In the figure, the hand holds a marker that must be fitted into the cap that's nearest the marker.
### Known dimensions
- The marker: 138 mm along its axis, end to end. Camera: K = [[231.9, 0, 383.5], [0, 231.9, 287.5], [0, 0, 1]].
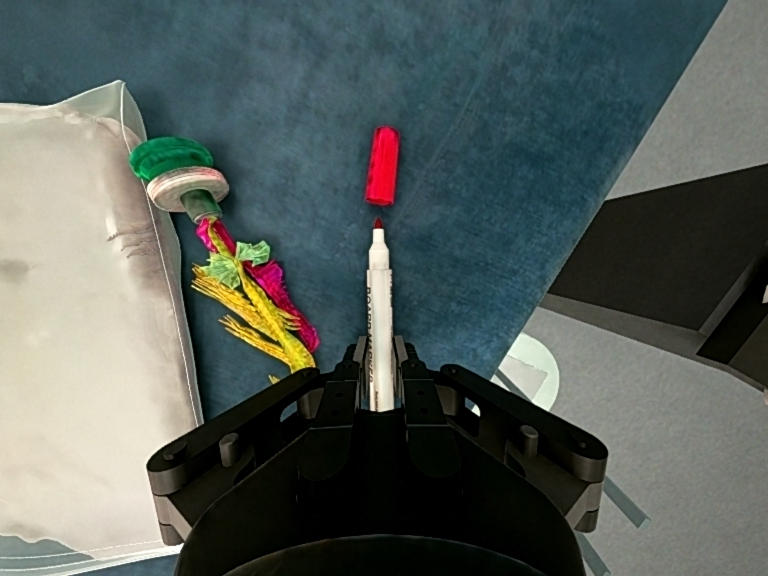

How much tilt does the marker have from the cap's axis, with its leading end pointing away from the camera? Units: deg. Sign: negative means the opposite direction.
4
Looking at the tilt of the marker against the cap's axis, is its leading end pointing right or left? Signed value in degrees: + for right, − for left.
-8
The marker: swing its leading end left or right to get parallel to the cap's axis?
right
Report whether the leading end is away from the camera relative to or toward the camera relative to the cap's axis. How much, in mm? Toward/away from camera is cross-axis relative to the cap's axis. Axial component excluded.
Unclear from this view: somewhere between 9 mm toward and 4 mm away. A closer look or another angle would help.
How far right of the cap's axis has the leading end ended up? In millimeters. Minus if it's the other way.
1
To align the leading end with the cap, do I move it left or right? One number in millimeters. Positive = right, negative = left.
-1
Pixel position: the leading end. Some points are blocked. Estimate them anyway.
(378,218)
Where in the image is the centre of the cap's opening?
(379,201)
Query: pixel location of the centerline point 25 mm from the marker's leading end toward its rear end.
(379,258)
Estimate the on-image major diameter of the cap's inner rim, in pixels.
21
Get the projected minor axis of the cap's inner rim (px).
4
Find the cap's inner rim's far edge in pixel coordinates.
(379,204)
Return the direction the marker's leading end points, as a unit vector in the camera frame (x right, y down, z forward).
[-0.02, -1.00, -0.09]
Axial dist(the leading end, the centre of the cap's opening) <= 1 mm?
no
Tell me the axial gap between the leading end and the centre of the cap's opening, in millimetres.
9
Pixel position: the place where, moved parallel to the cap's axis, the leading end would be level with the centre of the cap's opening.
(380,202)
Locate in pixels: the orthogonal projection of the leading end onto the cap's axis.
(377,217)
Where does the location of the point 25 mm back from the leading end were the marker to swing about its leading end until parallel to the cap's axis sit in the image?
(373,258)
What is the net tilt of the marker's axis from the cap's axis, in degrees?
9
